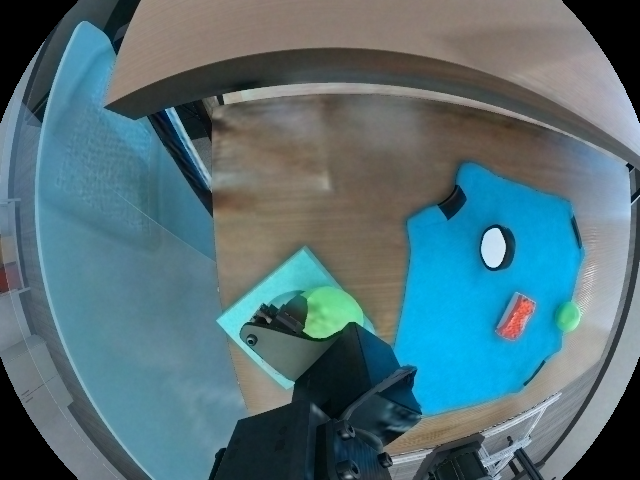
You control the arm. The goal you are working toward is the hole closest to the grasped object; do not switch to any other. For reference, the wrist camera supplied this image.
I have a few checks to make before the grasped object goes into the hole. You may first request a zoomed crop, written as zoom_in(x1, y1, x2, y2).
zoom_in(170, 180, 420, 430)
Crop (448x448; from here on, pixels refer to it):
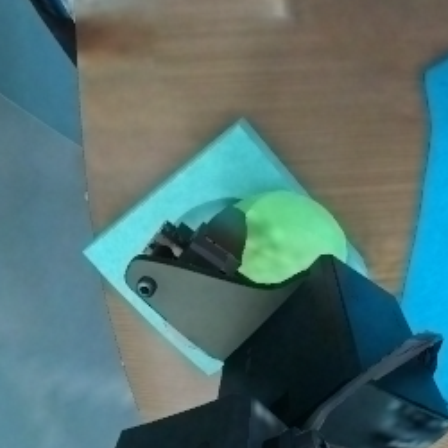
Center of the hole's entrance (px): x=230, y=264
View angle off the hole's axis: 29°
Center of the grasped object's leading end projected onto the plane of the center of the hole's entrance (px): x=276, y=253
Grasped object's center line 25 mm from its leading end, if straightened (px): x=275, y=283

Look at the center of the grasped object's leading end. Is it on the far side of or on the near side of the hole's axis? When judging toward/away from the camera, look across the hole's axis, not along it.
Near side

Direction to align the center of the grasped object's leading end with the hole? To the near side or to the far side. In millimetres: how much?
Far side, 9.3 mm

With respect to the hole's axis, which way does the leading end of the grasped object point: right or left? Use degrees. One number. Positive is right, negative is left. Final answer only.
0

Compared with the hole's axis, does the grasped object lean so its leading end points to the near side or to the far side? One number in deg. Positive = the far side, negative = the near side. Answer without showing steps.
1
